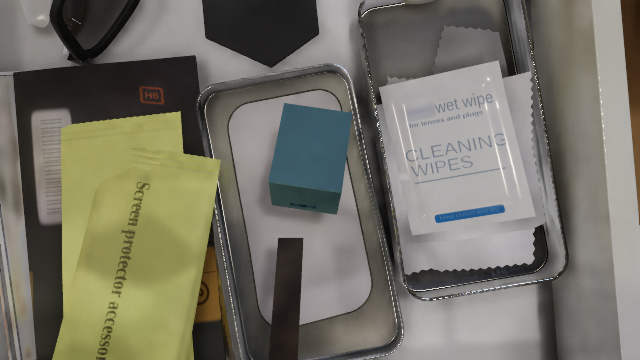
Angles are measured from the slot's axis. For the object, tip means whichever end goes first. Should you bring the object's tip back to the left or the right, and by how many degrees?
The right, 6°

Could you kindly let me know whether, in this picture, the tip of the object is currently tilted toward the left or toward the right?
The tip is tilted toward the left.

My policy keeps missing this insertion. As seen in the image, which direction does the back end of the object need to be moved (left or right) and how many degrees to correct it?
Left, 6 degrees

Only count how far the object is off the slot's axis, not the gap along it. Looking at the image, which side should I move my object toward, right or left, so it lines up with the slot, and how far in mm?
Right, 3 mm

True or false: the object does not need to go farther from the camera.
False

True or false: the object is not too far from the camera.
True
